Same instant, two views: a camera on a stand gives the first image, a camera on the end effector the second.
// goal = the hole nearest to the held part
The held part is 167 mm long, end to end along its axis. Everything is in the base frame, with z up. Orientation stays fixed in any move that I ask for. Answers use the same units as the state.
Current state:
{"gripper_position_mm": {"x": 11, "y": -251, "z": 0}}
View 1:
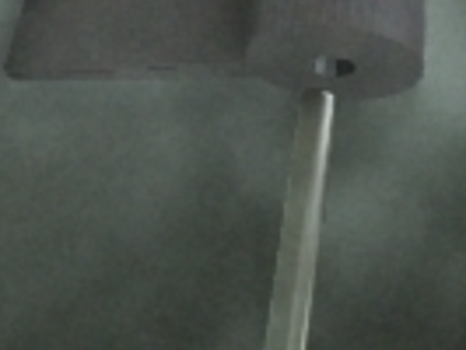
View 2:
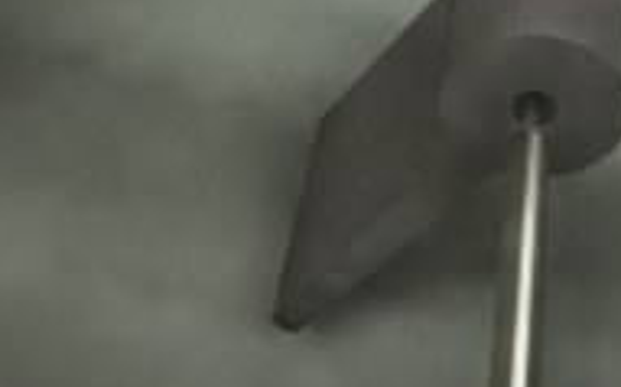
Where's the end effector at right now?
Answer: {"x": 11, "y": -251, "z": 0}
